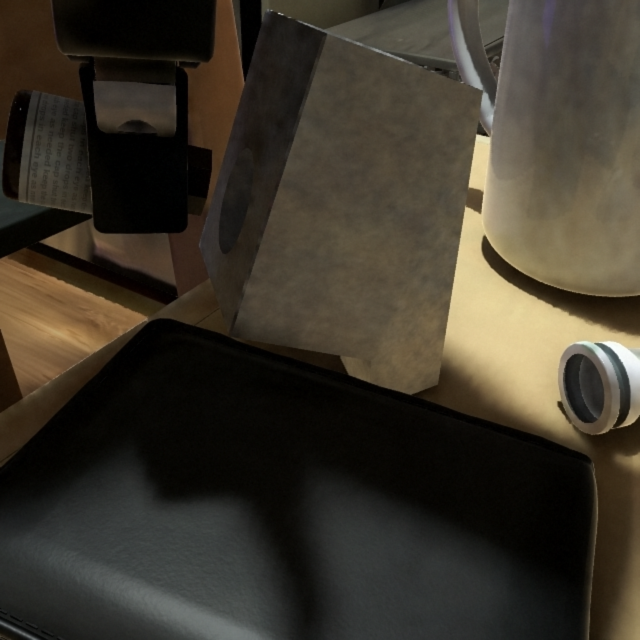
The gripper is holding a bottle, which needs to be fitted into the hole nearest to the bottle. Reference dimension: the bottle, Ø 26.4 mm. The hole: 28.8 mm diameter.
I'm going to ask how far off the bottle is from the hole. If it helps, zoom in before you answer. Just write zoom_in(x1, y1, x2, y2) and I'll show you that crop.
zoom_in(0, 30, 360, 390)
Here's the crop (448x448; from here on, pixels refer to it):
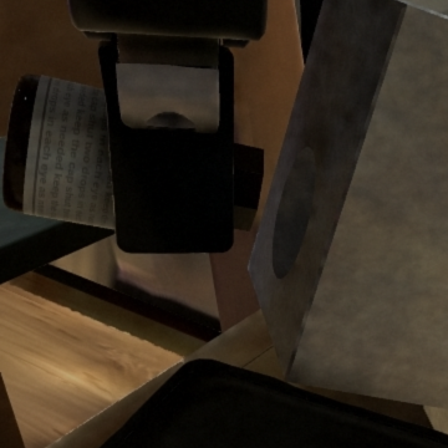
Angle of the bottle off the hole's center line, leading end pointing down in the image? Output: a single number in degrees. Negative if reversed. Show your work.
Leading end at (254, 189)
30 mm back along its center line: (105, 159)
If it were straight, that would be at (106, 151)
The difference has a component of 7.8 px down in the image
At about 5.14 px/mm, that's 7.8 / 5.14 = 1.5 mm
Its tail end leans asin(1.5 / 30) = 3° that way, so its leading end points up in the image
Final answer: -3
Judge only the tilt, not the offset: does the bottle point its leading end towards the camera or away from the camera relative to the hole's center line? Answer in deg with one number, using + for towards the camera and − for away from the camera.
1
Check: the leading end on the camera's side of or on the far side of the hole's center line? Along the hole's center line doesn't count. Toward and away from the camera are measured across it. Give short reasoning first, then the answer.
Leading end at (254, 189), hole at (292, 213)
Gap along the axis ≈ 9.4 mm
Pushed straight in, it lands at (297, 200)
Its miss has a component of 1.9 px towards the camera
Scale that way ≈ 1.14 px/mm
Offset = 1.9 / 1.14 = 1.7 mm
Final answer: Camera's side
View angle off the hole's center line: 76°
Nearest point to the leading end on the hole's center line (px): (250, 202)
